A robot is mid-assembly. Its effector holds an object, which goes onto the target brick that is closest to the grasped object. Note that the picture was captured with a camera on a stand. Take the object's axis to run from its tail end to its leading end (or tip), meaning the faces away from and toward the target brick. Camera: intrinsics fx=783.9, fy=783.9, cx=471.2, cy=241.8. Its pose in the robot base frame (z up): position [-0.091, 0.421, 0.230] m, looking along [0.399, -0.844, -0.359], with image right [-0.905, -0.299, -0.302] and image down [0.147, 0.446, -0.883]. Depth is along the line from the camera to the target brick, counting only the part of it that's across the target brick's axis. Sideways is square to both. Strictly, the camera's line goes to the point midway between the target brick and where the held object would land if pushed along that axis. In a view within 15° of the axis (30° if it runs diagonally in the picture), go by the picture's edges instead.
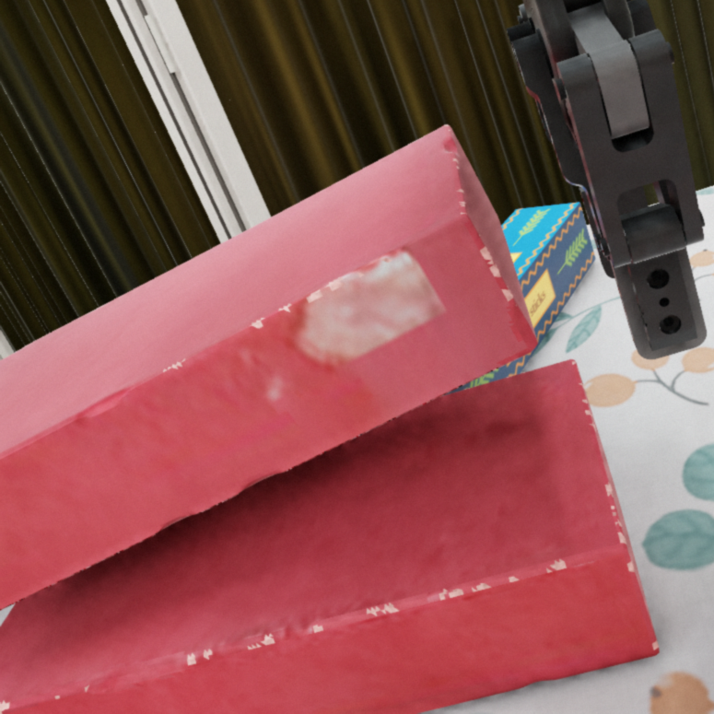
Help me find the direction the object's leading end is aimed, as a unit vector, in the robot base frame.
[-0.15, -0.07, -0.99]
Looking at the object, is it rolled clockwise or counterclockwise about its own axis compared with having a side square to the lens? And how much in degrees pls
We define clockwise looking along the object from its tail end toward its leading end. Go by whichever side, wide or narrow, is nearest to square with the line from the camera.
28 degrees clockwise
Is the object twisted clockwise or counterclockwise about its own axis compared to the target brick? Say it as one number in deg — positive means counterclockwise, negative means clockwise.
3
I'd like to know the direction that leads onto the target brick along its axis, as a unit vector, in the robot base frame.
[0.00, 0.00, -1.00]
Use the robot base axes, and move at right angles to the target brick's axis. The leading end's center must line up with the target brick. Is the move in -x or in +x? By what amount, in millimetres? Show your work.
Move right ≈ 2.2 mm, along [-0.69, -0.73, 0.00]
Move away from the camera ≈ -14.3 mm, along [0.73, -0.69, 0.00]
x: 2.2 × -0.69 + -14.3 × 0.73 = -12.0 mm
Final answer: 12.0 mm -x
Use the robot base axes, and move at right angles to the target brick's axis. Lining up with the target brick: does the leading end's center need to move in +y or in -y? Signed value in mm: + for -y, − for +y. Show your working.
Move right ≈ 2.2 mm, along [-0.69, -0.73, 0.00]
Move away from the camera ≈ -14.3 mm, along [0.73, -0.69, 0.00]
y: 2.2 × -0.73 + -14.3 × -0.69 = 8.3 mm
Final answer: -8.3
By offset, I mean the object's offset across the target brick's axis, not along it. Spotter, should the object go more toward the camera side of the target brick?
Yes
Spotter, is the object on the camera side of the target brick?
No
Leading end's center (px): (238, 412)
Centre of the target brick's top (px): (297, 515)
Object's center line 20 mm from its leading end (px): (208, 372)
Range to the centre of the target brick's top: 32.6 cm
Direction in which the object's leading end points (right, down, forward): [0.46, 0.82, 0.35]
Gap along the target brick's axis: 43.9 mm
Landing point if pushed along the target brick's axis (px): (283, 500)
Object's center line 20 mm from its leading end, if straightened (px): (216, 368)
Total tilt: 10 degrees
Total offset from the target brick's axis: 14.5 mm
